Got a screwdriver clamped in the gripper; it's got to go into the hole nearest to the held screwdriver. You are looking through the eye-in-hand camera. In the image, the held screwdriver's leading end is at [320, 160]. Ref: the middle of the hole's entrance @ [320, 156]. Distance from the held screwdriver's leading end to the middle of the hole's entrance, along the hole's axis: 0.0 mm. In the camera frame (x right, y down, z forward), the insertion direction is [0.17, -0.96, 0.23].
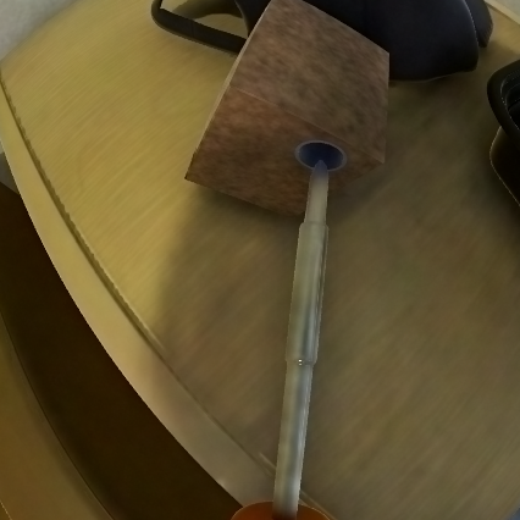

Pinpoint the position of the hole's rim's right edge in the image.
[343, 161]
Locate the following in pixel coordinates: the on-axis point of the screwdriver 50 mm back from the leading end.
[303, 333]
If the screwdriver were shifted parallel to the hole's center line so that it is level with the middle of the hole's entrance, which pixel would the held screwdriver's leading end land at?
[320, 160]
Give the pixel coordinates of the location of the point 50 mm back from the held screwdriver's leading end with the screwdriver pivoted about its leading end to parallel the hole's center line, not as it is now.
[290, 330]
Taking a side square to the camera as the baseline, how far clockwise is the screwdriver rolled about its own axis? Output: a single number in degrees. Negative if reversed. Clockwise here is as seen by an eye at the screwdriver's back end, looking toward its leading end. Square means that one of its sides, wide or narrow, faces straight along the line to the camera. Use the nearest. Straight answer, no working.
14
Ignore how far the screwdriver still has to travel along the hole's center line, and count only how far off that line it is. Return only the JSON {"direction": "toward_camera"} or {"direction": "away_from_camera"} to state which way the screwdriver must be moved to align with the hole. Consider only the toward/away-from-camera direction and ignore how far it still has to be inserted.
{"direction": "toward_camera"}
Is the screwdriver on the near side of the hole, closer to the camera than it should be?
No
